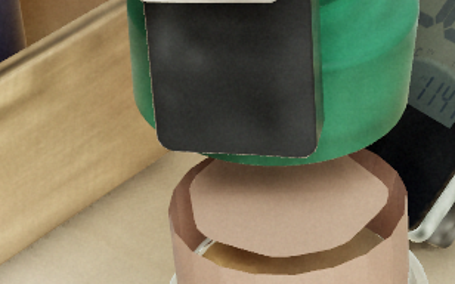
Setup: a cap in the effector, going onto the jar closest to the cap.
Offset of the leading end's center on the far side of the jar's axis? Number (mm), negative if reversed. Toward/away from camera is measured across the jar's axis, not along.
5.9
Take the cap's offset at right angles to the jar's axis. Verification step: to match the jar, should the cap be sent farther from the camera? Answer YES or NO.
NO
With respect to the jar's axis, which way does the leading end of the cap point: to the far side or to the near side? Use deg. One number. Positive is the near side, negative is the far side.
0
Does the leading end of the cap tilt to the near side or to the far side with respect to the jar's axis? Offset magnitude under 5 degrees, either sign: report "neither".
neither
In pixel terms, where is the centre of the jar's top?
(285, 194)
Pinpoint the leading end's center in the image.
(270, 88)
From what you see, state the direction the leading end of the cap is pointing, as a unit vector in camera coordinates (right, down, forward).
[-0.01, 0.82, 0.57]
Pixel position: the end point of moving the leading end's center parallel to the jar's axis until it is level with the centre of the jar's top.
(276, 172)
